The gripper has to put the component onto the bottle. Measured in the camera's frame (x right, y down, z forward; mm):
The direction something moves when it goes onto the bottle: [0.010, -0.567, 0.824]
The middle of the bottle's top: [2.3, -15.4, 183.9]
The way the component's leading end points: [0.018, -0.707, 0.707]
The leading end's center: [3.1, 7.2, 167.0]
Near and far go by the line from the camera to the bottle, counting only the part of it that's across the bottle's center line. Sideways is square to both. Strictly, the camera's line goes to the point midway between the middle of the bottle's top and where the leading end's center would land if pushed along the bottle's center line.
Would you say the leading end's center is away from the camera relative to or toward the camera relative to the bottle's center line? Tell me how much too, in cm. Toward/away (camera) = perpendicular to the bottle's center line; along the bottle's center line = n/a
away, 0.90 cm

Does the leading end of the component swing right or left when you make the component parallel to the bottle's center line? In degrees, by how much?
left, 1°

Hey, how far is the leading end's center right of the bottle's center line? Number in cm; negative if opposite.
0.09

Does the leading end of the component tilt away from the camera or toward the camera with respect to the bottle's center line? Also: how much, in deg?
toward, 10°
